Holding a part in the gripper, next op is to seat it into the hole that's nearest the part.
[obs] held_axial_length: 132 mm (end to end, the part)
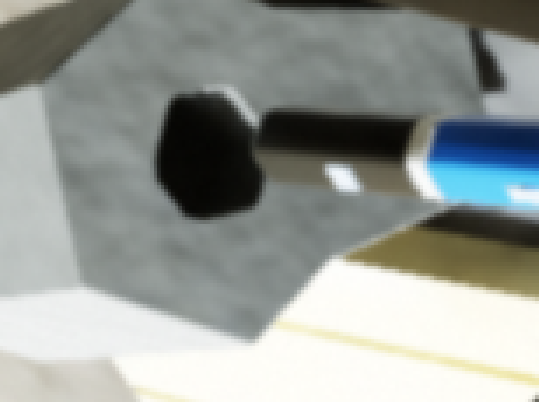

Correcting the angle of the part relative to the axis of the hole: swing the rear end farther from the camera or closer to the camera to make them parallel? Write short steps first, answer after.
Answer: Leading end at [275, 142]
30 mm back along its center line: [494, 160]
If it were straight, that would be at [455, 104]
The difference has a component of 30.3 px farther from the camera
At about 9.28 px/mm, that's 30.3 / 9.28 = 3.3 mm
Its rear end leans asin(3.3 / 30) = 6° that way, so its leading end points closer to the camera
So: closer

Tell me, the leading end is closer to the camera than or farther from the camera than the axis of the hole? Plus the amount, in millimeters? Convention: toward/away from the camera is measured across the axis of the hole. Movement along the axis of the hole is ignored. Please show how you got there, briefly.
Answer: Leading end at [275, 142], hole at [213, 153]
Gap along the axis ≈ 9.2 mm
Pushed straight in, it lands at [228, 152]
Its miss has a component of 14.4 px farther from the camera
Scale that way ≈ 8.8 px/mm
Offset = 14.4 / 8.8 = 1.6 mm
So: farther, 1.6 mm

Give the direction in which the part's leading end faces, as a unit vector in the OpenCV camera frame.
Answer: [-0.73, -0.03, 0.68]

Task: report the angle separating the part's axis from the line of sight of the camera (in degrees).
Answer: 39°
